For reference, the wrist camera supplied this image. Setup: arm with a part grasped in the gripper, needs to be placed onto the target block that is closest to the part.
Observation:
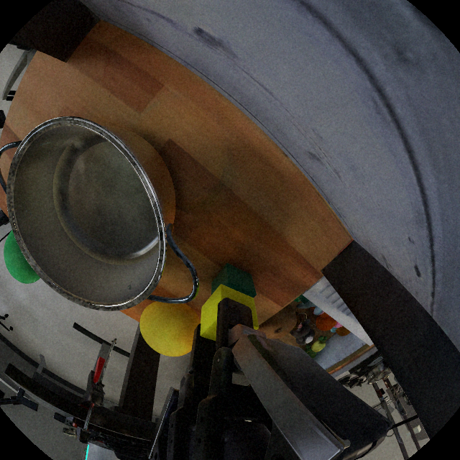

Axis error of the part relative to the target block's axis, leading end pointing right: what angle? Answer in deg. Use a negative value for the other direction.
1
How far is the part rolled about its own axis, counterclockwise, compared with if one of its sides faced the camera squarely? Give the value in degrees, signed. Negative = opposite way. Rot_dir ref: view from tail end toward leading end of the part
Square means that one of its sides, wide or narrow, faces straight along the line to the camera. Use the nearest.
-34
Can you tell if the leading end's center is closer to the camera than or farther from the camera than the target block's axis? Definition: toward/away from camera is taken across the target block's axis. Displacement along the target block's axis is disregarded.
Closer
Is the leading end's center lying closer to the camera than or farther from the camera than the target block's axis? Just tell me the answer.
Closer
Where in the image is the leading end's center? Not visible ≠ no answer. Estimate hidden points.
[227, 302]
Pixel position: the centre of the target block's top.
[233, 299]
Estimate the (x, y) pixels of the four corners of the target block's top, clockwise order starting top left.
[228, 282], [257, 294], [238, 314], [210, 304]
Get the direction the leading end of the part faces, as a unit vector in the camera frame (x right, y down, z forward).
[-0.04, -0.43, 0.90]
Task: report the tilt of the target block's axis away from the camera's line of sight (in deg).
46
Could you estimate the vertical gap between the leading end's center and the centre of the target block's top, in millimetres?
16.0
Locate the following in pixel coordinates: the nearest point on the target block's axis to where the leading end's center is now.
[235, 313]
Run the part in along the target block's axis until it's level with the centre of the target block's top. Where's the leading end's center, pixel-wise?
[226, 288]
